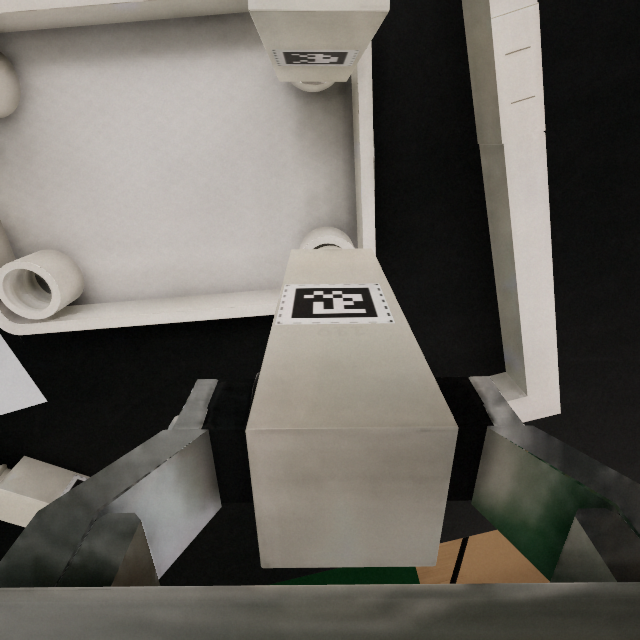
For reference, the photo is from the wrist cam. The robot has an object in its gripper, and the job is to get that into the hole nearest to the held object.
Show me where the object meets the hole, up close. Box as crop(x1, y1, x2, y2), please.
crop(190, 180, 420, 410)
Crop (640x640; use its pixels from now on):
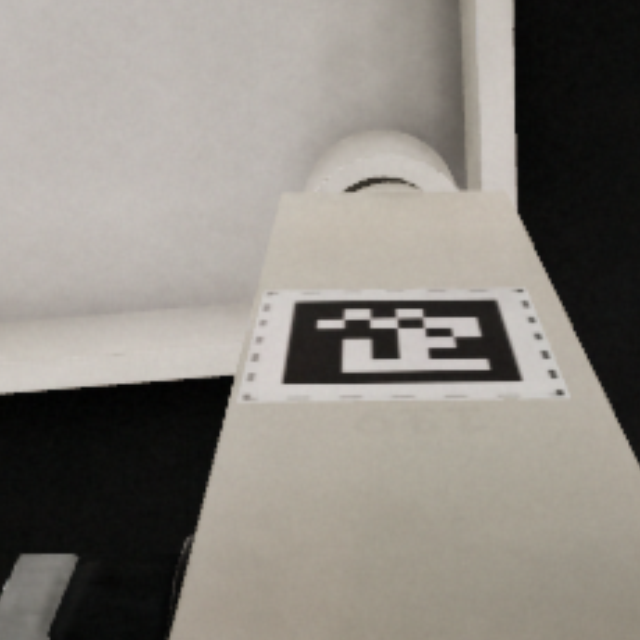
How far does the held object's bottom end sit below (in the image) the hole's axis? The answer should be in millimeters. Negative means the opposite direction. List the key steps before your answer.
Leading end at (389, 243), hole at (383, 240)
Gap along the axis ≈ 32.7 mm
Pushed straight in, it lands at (380, 194)
Its miss has a component of 46.3 px up in the image
Scale that way ≈ 5.22 px/mm
Offset = 46.3 / 5.22 = 8.9 mm
Final answer: -8.9
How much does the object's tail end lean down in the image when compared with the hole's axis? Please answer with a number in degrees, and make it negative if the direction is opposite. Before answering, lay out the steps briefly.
Leading end at (389, 243)
50 mm back along its center line: (399, 368)
If it were straight, that would be at (411, 361)
The difference has a component of 6.4 px down in the image
At about 7.87 px/mm, that's 6.4 / 7.87 = 0.8 mm
Its tail end leans asin(0.8 / 50) = 1° that way, so its leading end points up in the image
Final answer: 1
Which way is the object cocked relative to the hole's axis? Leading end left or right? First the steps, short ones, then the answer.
Leading end at (389, 243)
50 mm back along its center line: (399, 368)
If it were straight, that would be at (411, 361)
The difference has a component of 11.3 px left
At about 8.49 px/mm, that's 11.3 / 8.49 = 1.3 mm
Its tail end leans asin(1.3 / 50) = 1° that way, so its leading end points right
Final answer: right
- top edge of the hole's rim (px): (384, 176)
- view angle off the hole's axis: 16°
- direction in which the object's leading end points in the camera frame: [0.00, -0.41, 0.91]
